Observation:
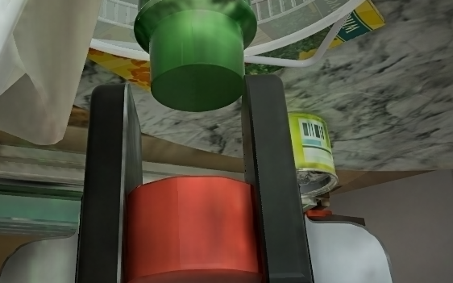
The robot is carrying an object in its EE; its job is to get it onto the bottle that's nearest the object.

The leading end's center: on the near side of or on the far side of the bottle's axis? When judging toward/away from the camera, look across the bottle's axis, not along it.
near side
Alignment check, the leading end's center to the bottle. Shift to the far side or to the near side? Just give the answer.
far side
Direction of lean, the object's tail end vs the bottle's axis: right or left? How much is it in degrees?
0 deg
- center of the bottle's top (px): [198, 90]
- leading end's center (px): [193, 198]
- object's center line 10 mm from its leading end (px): [194, 257]
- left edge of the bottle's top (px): [150, 92]
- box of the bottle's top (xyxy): [150, 63, 245, 112]
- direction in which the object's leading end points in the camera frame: [-0.04, -0.86, 0.51]
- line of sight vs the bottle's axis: 59 deg
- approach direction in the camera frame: [-0.05, -0.86, 0.51]
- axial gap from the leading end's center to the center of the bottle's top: 26.4 mm
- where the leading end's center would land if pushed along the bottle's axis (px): [188, 72]
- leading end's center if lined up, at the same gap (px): [204, 211]
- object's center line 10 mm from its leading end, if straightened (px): [195, 257]
